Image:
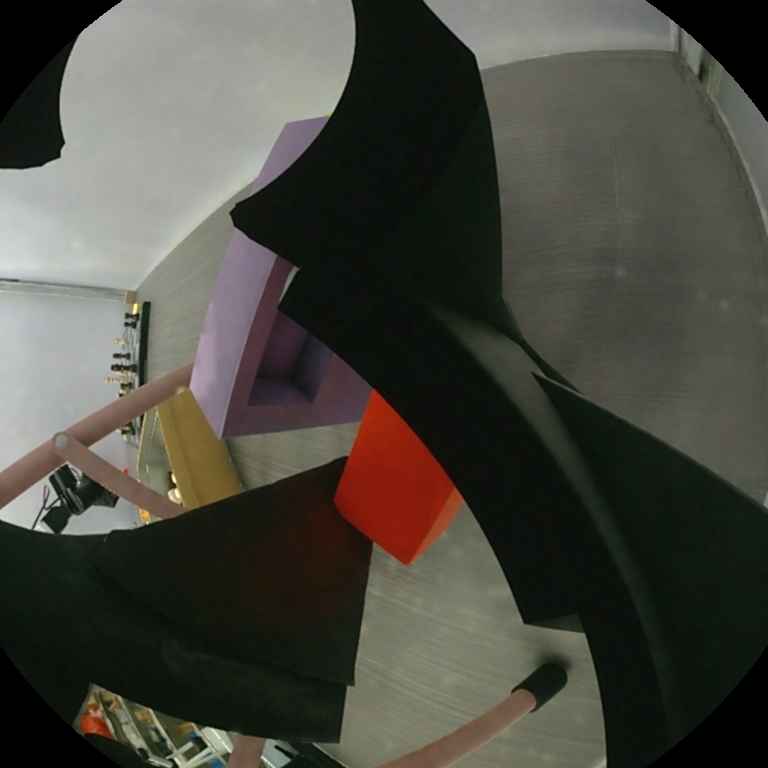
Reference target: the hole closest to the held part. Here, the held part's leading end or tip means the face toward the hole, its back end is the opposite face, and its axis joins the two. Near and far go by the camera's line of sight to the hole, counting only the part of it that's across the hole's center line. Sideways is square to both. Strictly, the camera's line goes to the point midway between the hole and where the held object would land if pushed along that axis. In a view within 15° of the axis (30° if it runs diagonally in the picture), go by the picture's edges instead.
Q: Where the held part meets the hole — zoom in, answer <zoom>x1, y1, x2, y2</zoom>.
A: <zoom>150, 100, 550, 500</zoom>
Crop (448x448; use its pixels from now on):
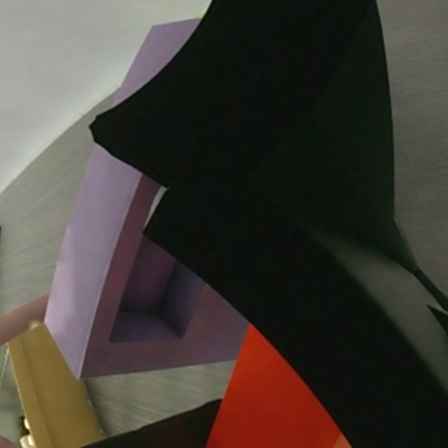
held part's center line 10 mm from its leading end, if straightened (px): [297, 384]
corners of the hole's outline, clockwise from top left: [180, 143], [253, 177], [182, 339], [108, 343]
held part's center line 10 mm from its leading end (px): [300, 380]
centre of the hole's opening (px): [179, 256]
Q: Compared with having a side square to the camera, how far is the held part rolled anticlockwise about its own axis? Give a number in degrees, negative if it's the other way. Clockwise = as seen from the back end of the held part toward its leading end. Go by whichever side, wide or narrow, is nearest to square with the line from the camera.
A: 24
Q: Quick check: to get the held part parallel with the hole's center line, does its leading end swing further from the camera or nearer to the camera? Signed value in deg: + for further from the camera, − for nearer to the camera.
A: 0
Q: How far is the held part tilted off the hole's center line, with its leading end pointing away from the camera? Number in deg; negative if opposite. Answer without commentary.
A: 0
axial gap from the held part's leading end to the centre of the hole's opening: 29.9 mm
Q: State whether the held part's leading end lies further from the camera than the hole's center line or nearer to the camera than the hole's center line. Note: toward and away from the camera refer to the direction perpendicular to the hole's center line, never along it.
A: further
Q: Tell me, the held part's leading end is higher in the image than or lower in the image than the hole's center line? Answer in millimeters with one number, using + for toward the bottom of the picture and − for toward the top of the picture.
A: 6.7
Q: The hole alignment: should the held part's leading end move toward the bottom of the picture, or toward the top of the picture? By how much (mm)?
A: 6.7 mm up
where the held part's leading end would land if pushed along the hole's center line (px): [190, 297]
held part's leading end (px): [265, 359]
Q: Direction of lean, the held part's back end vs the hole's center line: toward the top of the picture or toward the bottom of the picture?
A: up
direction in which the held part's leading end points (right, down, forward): [-0.76, -0.43, 0.49]
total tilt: 6 degrees
